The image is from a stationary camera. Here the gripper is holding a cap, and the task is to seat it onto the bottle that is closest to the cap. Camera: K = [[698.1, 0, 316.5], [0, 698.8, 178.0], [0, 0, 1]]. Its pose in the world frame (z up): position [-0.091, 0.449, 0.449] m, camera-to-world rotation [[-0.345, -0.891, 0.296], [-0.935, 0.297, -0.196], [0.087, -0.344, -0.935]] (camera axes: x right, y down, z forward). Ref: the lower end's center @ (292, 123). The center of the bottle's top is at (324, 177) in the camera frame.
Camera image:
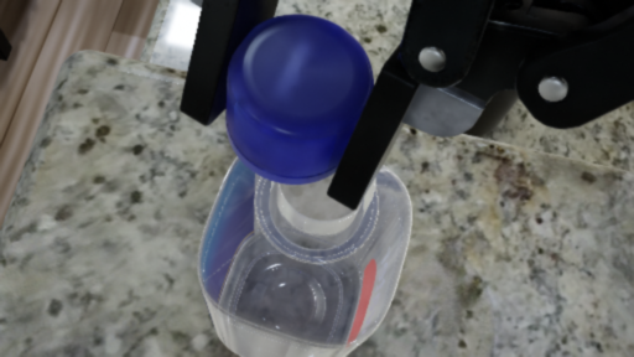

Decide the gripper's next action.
Tilt the cap's top 3° closer to the camera, pivoting on its lower end. Move the cap 10 mm right and 8 mm closer to the camera. Then slide it straight on.
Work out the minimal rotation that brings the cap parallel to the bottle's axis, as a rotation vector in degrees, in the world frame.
[-3, -2, 0]
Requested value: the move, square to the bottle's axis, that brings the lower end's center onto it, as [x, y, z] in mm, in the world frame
[-11.5, -4.5, 0.0]
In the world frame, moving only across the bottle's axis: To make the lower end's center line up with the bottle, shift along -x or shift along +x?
-x
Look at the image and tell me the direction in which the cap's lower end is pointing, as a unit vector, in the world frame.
[-0.03, 0.04, -1.00]
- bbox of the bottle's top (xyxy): [271, 129, 376, 227]
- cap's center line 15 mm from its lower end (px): (299, 91)
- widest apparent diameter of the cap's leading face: 133 px
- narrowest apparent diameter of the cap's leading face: 118 px
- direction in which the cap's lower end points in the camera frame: [-0.12, 0.38, 0.92]
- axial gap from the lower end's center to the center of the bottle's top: 10 mm
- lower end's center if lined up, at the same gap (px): (328, 162)
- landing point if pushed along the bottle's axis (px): (290, 140)
